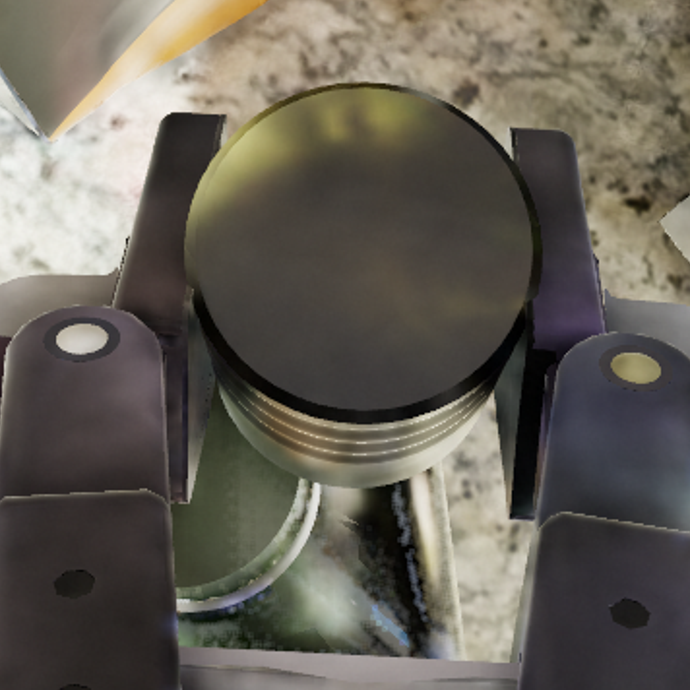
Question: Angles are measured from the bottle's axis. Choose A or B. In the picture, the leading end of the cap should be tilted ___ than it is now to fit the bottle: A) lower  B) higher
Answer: B
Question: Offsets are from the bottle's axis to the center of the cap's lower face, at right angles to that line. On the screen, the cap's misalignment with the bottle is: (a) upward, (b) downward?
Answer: (a) upward
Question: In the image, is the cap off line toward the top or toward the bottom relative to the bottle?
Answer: Toward the top
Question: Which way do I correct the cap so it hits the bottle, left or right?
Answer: left
